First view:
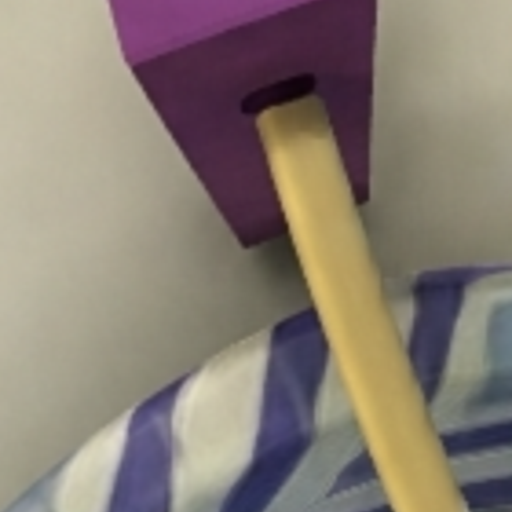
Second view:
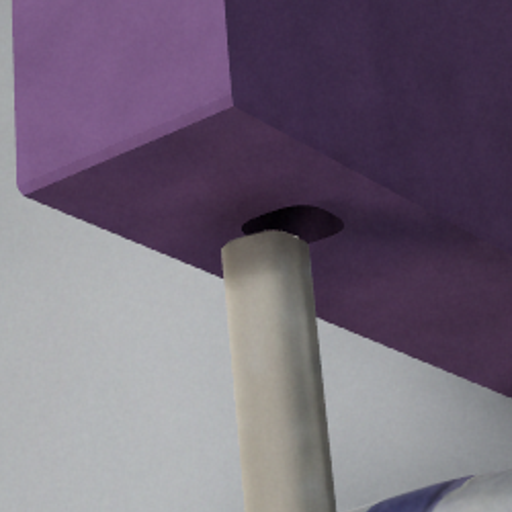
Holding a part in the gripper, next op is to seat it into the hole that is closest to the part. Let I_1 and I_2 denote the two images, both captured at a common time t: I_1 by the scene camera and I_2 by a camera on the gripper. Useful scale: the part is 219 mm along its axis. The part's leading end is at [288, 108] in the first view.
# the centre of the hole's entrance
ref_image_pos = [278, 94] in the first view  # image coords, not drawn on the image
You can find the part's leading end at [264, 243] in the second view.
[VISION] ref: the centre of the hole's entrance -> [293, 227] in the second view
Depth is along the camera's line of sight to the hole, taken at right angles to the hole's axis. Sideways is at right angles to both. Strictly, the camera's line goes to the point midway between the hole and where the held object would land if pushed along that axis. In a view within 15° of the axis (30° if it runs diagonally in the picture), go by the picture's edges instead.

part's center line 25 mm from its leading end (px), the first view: [402, 439]
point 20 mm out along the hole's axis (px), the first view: [368, 343]
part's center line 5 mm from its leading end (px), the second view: [271, 317]
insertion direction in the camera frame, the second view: [-0.08, -0.93, 0.36]
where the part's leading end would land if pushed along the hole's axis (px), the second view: [261, 209]
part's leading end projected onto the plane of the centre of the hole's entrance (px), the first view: [278, 78]
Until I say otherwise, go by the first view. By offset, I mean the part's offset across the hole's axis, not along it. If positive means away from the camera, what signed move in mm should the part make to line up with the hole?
+3.8 mm
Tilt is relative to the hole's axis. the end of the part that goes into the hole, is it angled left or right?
right
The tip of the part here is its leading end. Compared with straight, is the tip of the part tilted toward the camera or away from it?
The tip is tilted 3.5° toward the camera.
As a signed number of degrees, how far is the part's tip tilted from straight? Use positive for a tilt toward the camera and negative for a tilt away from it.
+3.5°
